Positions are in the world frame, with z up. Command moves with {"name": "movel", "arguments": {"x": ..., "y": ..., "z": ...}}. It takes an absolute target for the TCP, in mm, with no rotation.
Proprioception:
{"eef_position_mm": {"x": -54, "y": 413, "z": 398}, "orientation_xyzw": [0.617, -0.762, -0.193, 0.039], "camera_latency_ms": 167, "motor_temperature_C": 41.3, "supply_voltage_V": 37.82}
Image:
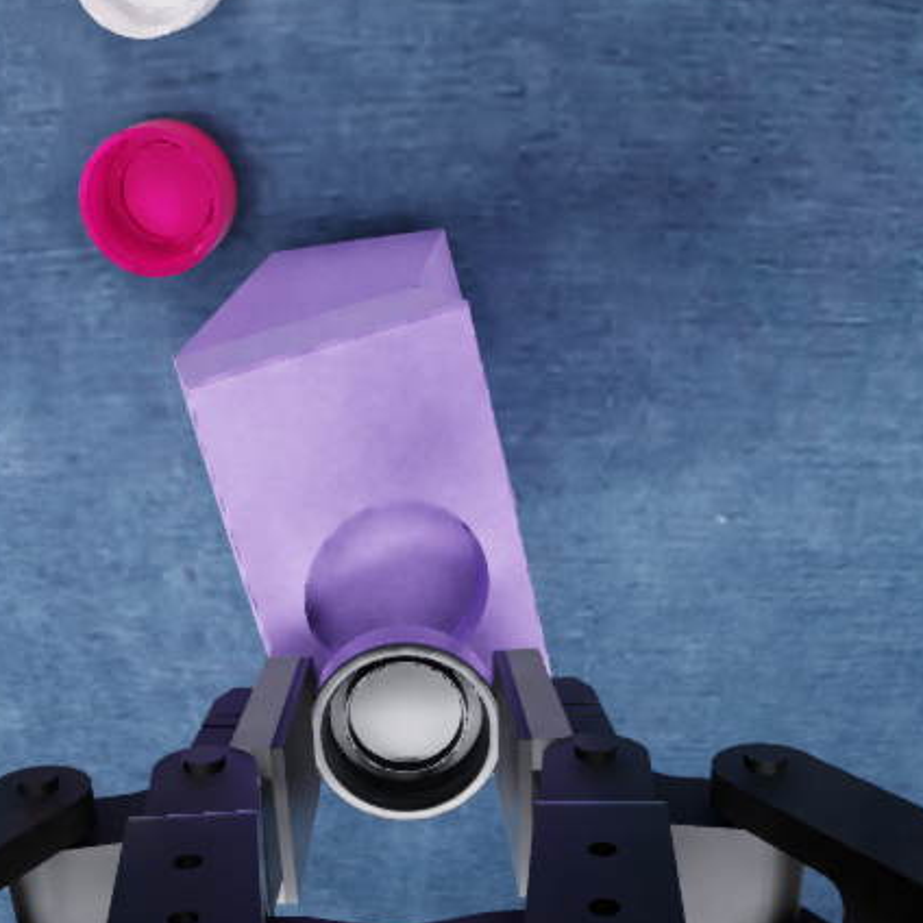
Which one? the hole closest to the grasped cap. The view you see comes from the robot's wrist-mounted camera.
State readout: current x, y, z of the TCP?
{"x": -54, "y": 413, "z": 398}
